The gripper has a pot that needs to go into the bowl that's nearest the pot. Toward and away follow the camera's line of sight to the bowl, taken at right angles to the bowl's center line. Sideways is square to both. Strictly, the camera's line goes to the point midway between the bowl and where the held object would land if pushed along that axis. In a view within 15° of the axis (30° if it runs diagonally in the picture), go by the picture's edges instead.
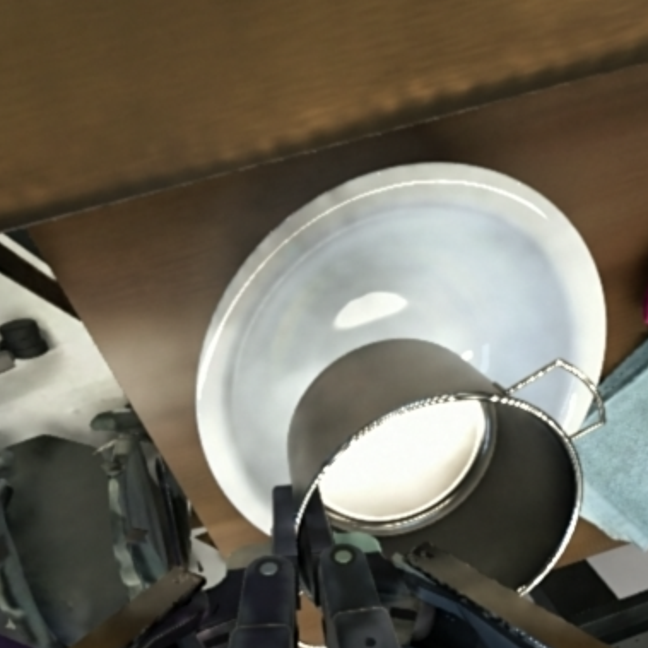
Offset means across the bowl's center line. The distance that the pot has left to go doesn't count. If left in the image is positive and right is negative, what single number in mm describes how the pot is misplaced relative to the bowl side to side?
+16.0 mm
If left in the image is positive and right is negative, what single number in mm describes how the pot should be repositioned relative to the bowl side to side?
-16.0 mm
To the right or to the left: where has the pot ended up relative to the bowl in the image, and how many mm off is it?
To the left, 16.0 mm
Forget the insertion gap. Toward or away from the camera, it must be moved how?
Away from the camera
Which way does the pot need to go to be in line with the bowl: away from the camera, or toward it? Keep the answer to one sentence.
It needs to go away from the camera.
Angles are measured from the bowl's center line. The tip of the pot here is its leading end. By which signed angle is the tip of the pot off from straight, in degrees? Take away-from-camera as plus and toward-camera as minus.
+6.4°
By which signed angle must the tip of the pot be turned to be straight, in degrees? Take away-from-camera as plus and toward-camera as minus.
-6.4°
